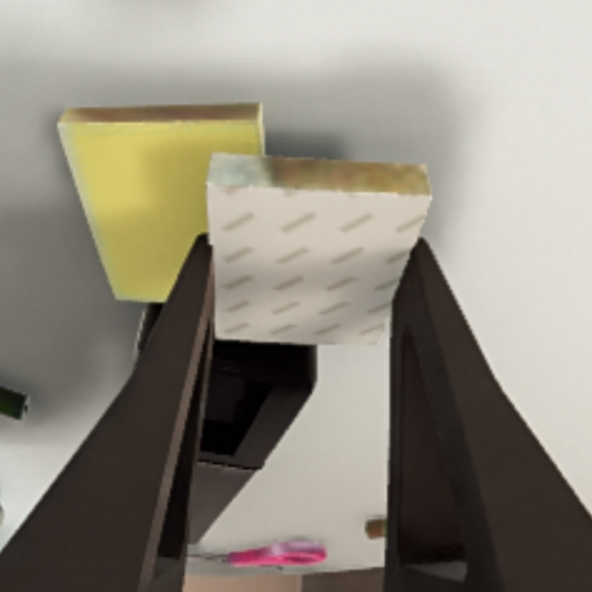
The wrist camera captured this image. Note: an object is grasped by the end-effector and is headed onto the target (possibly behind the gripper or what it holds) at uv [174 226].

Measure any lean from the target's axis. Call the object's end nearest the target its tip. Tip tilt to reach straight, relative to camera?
6° away from the camera.

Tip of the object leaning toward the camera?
Yes

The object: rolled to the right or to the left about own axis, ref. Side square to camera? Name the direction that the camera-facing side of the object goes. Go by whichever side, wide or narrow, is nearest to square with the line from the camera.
Right

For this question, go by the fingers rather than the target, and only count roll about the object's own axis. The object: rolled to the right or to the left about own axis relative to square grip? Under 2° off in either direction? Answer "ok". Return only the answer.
ok

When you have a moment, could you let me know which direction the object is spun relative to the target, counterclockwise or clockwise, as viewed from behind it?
Clockwise

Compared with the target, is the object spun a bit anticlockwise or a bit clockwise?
clockwise

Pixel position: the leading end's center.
(307, 250)

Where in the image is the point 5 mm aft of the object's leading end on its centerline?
(307, 270)

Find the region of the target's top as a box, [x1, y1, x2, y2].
[56, 123, 274, 303]

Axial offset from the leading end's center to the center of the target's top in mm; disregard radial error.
3.7 mm

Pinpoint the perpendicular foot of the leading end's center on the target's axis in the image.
(171, 239)

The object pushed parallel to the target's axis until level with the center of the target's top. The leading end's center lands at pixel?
(307, 237)
